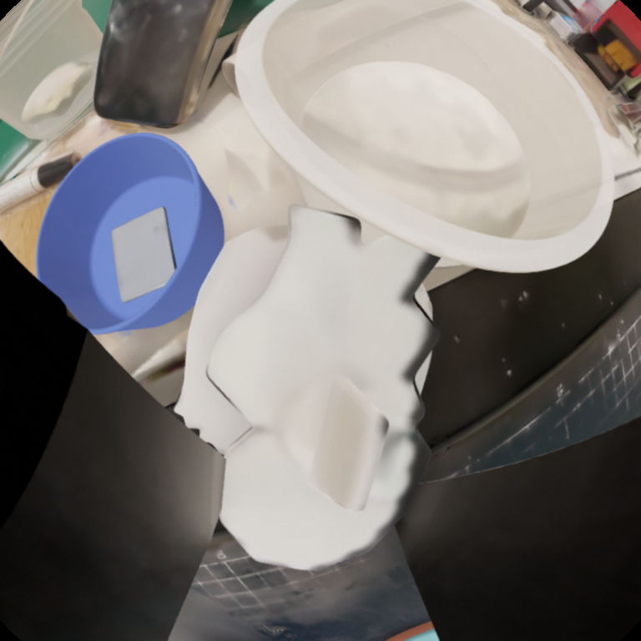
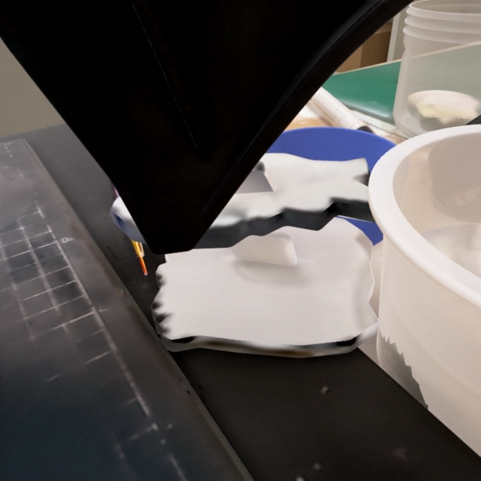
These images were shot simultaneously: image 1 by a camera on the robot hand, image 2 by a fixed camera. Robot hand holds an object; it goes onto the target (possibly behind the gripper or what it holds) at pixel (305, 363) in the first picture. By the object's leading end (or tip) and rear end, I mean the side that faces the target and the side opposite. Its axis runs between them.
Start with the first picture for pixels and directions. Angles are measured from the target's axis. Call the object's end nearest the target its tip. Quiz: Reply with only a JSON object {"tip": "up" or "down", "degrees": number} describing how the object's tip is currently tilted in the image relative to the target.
{"tip": "up", "degrees": 5}
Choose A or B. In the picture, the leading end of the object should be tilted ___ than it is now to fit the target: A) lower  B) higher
A
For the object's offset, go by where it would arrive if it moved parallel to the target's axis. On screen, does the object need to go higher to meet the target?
Yes
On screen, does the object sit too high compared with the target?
No
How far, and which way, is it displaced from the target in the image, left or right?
4 mm right
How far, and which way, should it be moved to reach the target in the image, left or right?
4 mm left
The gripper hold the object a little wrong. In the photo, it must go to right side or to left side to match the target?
Left side
